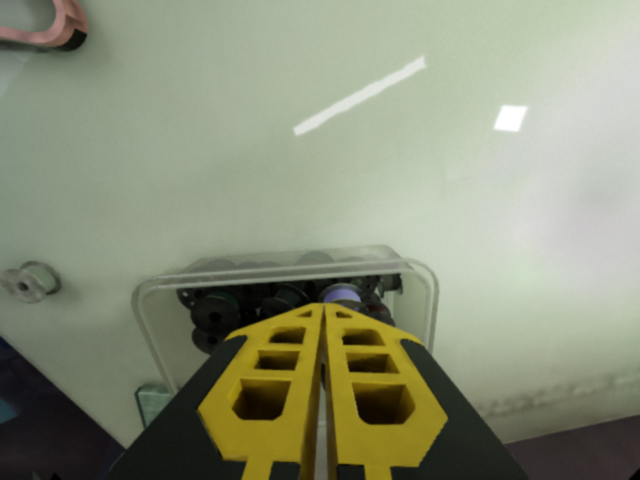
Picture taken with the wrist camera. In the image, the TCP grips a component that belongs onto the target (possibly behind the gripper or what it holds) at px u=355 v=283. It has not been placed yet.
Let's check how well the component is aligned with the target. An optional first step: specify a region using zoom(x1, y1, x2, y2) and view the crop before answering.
zoom(280, 220, 410, 350)
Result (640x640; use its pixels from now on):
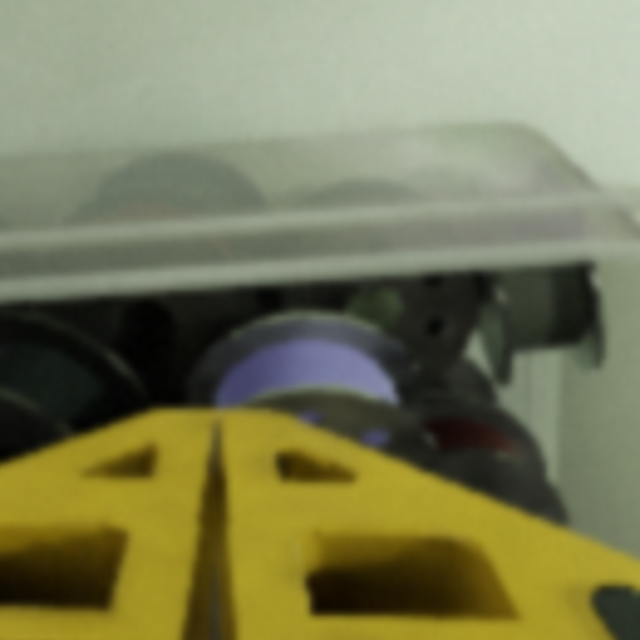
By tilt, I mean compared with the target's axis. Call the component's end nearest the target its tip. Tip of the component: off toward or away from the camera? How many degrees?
Toward, 11°
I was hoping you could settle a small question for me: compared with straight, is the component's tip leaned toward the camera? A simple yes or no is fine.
Yes
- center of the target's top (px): (374, 310)
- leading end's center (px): (304, 400)
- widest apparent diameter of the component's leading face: 236 px
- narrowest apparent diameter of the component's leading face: 166 px
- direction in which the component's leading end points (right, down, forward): [0.00, -0.53, 0.85]
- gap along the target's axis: 14 mm
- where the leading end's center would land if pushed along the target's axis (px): (293, 318)
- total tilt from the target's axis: 11 degrees
